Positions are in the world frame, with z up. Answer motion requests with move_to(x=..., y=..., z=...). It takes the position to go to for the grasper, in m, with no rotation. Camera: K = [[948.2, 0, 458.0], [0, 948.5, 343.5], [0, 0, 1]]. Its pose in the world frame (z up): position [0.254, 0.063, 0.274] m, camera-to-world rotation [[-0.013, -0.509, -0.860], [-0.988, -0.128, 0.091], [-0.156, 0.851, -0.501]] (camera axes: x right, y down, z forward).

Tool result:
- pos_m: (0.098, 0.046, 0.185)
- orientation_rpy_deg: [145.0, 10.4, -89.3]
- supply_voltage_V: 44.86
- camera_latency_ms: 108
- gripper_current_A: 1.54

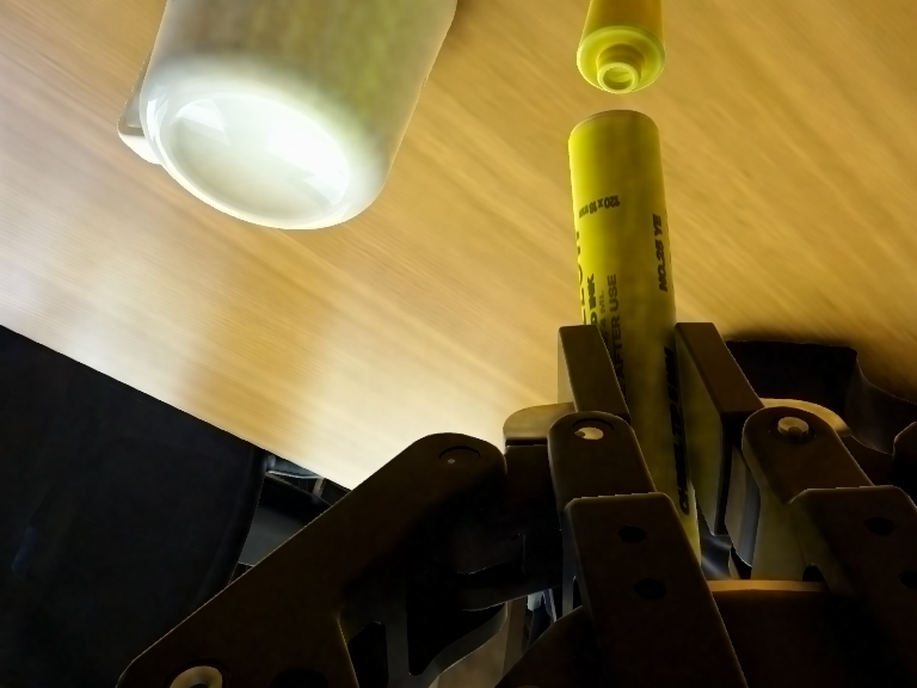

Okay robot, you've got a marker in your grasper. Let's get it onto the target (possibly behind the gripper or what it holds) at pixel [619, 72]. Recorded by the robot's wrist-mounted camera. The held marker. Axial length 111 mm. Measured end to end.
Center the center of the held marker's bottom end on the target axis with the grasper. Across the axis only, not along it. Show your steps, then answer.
Now at (0.098, 0.046, 0.185)
Move by (0.002, 0.000, 0.000)
x: 0.098 + 0.002 = 0.100
y: 0.046 + 0.000 = 0.046
z: 0.185 + 0.000 = 0.185
So: move_to(x=0.100, y=0.046, z=0.185)
